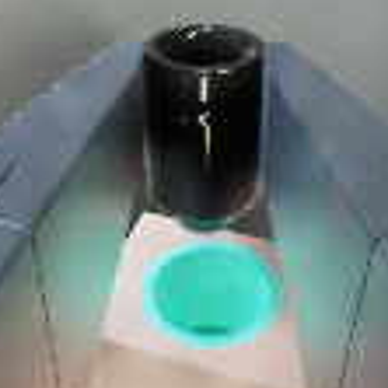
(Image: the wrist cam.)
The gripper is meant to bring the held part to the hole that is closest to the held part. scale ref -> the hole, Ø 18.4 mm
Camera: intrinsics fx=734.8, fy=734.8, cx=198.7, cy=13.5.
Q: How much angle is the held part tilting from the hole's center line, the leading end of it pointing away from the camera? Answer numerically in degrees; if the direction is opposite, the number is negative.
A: -4.3

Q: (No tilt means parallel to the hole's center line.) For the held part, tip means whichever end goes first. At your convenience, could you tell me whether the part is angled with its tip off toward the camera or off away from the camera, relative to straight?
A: Toward

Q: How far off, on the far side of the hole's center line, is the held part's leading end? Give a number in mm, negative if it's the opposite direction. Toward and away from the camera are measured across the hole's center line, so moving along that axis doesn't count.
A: 5.7

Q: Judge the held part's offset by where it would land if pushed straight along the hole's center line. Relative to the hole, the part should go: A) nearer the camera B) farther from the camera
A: A
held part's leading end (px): (204, 217)
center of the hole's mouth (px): (209, 289)
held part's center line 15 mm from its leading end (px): (204, 133)
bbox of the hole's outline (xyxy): [151, 248, 269, 337]
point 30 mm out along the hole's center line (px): (212, 127)
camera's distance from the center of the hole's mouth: 12.3 cm
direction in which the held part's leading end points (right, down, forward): [0.00, 0.94, 0.34]
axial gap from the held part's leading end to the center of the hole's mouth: 9.5 mm
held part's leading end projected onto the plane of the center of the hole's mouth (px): (203, 263)
